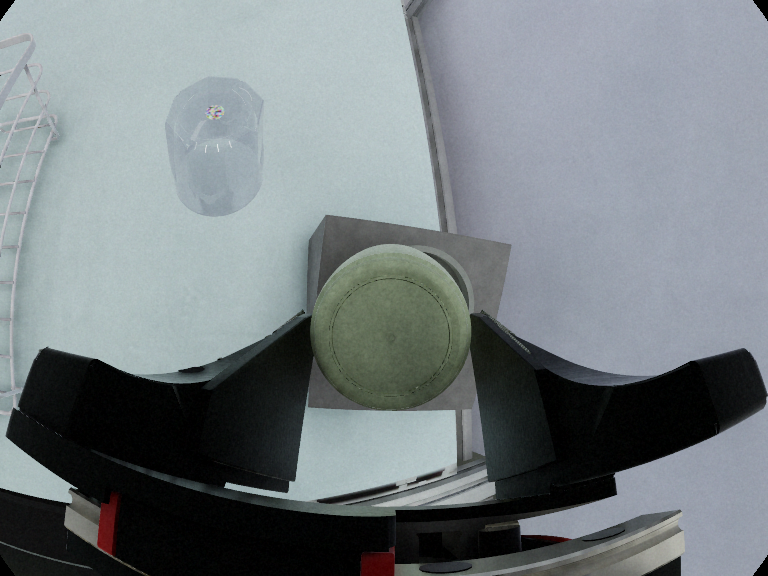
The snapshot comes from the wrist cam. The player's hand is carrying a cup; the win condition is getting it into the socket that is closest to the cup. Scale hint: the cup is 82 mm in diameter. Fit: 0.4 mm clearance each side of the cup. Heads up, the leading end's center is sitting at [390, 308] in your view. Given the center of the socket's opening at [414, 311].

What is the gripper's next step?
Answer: Tilt the cup's tail end 11.8° right and 11.0° down in the image, pivoting on its leading end. Move the cup 19.1 mm right and 6.8 mm down in the image. Then guide it straight in.
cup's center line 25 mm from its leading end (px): [390, 313]
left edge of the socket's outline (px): [354, 315]
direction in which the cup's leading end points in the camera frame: [0.02, -0.04, 1.00]
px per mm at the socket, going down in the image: 1.4
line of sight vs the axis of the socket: 23.8°
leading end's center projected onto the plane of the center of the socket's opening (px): [387, 303]
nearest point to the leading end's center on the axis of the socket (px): [419, 317]
